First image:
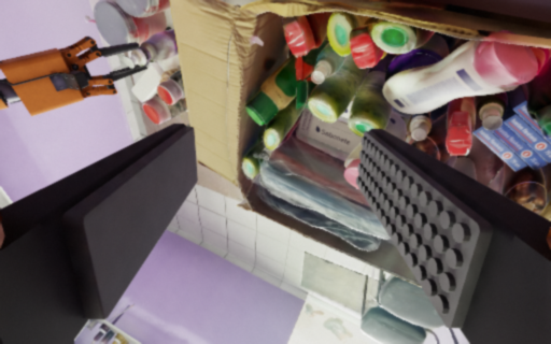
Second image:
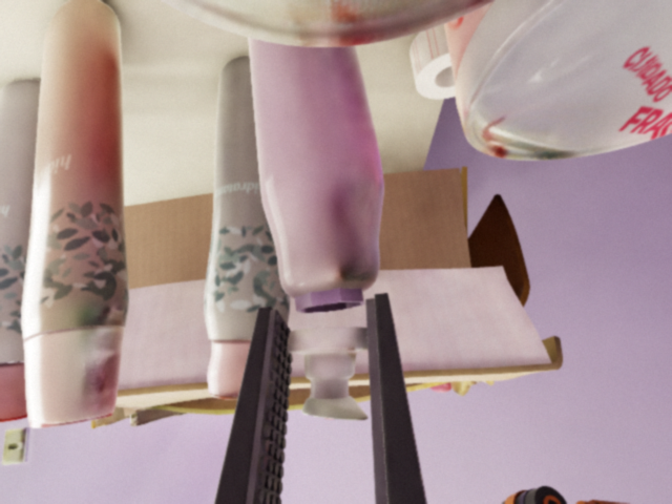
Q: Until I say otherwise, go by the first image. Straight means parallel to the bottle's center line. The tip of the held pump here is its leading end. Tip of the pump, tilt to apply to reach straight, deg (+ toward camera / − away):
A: -4°

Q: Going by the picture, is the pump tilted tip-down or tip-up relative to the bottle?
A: tip-up

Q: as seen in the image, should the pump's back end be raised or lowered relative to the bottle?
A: it should be raised.
